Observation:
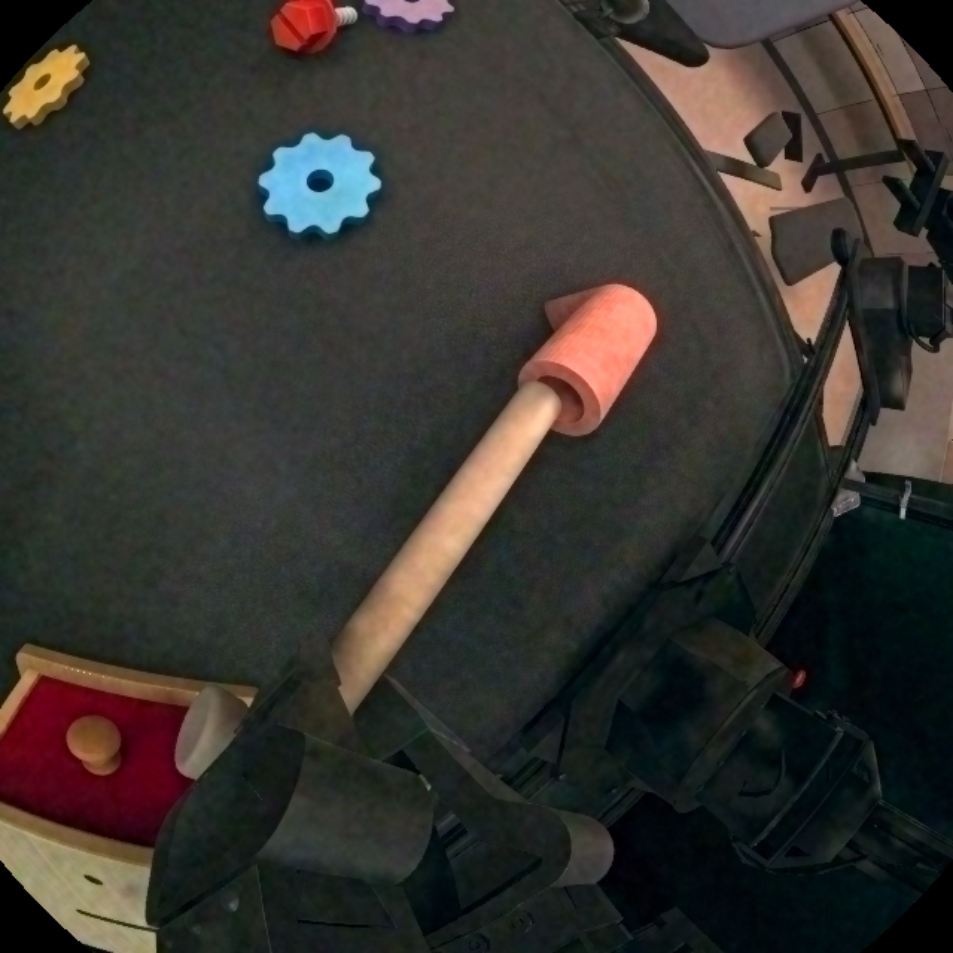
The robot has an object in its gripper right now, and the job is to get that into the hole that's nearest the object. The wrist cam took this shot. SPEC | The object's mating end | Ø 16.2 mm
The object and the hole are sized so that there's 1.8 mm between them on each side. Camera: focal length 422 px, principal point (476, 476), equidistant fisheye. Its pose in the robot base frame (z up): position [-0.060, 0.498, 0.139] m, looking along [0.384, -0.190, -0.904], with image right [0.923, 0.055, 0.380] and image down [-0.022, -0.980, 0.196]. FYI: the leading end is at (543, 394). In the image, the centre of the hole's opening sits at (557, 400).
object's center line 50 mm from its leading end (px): (461, 515)
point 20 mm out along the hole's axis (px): (527, 439)
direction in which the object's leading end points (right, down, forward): [0.54, -0.77, 0.34]
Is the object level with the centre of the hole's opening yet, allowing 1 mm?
yes
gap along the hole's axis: 1 mm
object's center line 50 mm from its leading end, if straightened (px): (454, 503)
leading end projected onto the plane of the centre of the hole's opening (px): (544, 393)
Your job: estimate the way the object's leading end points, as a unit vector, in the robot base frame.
[0.64, 0.72, -0.25]
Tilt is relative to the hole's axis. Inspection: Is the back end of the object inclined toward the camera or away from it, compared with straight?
The back end is inclined 5.8° away from the camera.
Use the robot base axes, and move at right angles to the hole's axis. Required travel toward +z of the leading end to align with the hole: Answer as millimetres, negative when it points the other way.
4
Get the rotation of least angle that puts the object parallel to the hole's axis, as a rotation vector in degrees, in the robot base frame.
[-4, 1, -6]
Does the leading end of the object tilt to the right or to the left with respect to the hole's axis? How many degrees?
left, 4.1°
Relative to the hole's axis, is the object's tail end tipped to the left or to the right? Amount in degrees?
right, 4.1°
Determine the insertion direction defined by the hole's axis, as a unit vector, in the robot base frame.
[0.71, 0.64, -0.31]
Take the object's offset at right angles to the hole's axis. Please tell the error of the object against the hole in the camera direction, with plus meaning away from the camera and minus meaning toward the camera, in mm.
+2 mm
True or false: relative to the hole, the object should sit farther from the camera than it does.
False
